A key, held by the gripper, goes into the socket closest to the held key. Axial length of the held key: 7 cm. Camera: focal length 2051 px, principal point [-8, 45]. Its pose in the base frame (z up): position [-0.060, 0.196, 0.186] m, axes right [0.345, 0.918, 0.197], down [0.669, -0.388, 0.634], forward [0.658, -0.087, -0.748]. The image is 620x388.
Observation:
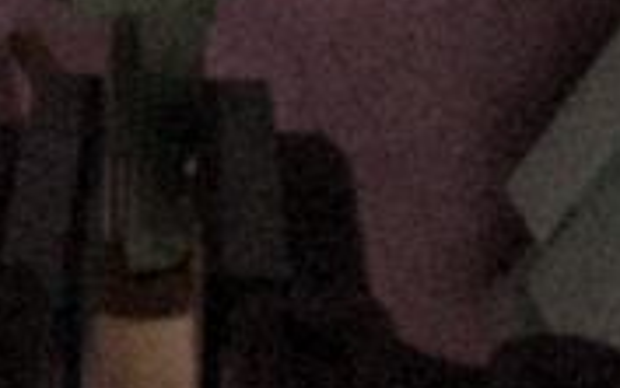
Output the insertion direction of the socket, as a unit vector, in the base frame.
[0.98, -0.19, 0.00]
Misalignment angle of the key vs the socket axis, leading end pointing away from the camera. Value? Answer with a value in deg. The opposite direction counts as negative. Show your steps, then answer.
If it were straight, the key would be seen about 42° from end-on
It's seen about 36° from end-on
Its rear end leans 42 - 36 = 6° towards the camera, so its leading end points away from the camera
=> 6
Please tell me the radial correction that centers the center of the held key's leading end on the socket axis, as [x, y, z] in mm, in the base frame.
[0.2, 1.3, -3.2]
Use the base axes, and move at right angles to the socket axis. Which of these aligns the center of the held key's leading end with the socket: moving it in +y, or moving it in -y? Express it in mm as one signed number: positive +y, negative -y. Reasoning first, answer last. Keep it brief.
Move right ≈ 0.9 mm, along [0.19, 0.97, 0.13]
Move away from the camera ≈ 3.4 mm, along [0.02, 0.12, -0.99]
y: 0.9 × 0.97 + 3.4 × 0.12 = 1.3 mm
=> 1.3
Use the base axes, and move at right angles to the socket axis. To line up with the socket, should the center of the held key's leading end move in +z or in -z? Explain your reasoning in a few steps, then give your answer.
Move right ≈ 0.9 mm, along [0.19, 0.97, 0.13]
Move away from the camera ≈ 3.4 mm, along [0.02, 0.12, -0.99]
z: 0.9 × 0.13 + 3.4 × -0.99 = -3.2 mm
=> -z
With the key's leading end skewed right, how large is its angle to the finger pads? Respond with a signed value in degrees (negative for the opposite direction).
-1
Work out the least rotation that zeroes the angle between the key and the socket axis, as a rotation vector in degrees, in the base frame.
[-1, -8, 7]
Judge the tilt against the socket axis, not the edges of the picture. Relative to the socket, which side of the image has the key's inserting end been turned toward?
Left
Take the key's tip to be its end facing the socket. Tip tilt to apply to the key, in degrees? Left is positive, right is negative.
-7°
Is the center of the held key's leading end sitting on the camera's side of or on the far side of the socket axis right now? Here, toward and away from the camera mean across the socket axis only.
camera's side
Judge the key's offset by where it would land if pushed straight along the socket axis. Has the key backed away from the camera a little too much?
No
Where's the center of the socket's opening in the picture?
[152, 251]
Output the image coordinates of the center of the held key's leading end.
[143, 249]
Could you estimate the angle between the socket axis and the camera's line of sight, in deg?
42°
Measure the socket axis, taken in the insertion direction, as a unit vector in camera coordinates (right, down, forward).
[0.17, 0.73, 0.66]
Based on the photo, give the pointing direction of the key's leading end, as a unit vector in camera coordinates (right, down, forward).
[0.03, 0.66, 0.75]
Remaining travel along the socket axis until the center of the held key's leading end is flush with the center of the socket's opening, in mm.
4.2 mm
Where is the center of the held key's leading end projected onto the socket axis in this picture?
[147, 224]
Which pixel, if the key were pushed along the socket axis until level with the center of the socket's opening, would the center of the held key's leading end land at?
[148, 276]
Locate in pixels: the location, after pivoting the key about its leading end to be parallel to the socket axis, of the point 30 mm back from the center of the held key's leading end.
[105, 37]
